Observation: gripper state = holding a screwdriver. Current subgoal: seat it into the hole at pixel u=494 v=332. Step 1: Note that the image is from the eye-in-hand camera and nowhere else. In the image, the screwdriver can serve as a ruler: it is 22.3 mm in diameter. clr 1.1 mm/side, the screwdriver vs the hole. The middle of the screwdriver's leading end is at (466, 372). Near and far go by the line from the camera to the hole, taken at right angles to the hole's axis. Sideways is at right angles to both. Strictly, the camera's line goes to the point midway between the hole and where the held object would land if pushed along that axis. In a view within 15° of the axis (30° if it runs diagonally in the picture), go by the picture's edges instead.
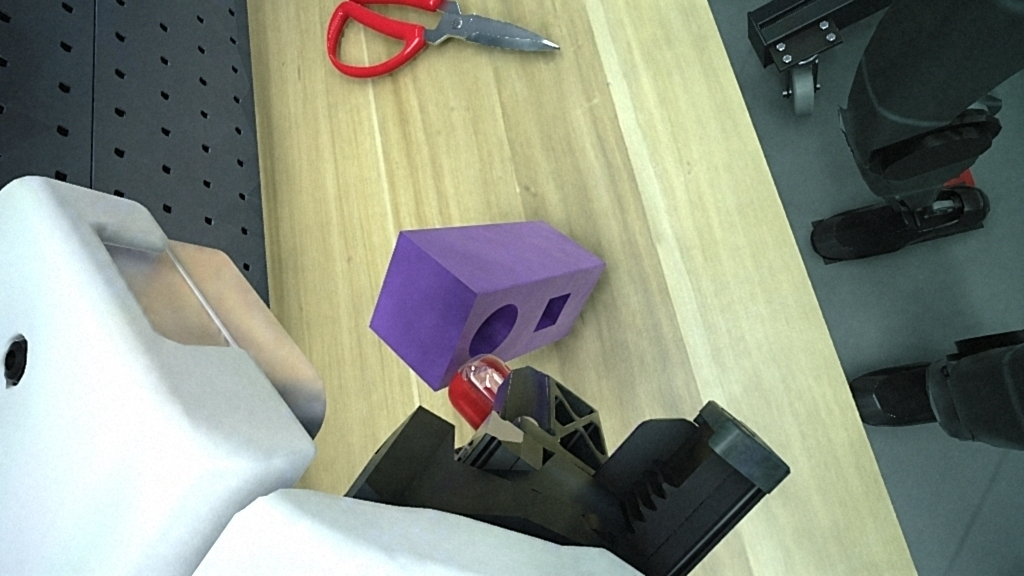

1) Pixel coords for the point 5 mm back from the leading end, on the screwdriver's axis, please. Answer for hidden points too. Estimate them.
(476, 382)

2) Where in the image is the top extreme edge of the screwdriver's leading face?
(485, 352)

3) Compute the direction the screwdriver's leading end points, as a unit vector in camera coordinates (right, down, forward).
[-0.68, -0.60, 0.43]

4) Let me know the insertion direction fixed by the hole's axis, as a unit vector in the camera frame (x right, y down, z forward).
[-0.71, -0.55, 0.43]

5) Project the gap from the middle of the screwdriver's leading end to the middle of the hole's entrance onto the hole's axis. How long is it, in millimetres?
4 mm

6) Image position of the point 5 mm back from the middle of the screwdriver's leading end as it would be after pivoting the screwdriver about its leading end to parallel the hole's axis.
(476, 381)

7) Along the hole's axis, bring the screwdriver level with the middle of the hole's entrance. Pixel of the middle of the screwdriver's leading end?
(458, 364)

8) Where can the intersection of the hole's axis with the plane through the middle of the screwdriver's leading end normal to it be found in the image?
(502, 339)

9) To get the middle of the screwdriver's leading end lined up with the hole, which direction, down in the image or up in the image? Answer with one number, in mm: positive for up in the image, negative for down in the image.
+17

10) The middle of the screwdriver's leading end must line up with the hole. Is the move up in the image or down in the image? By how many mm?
17 mm up

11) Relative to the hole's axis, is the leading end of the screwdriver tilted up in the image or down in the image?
Up

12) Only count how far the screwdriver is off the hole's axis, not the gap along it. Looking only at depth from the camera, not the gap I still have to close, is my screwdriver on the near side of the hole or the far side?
It's on the near side.
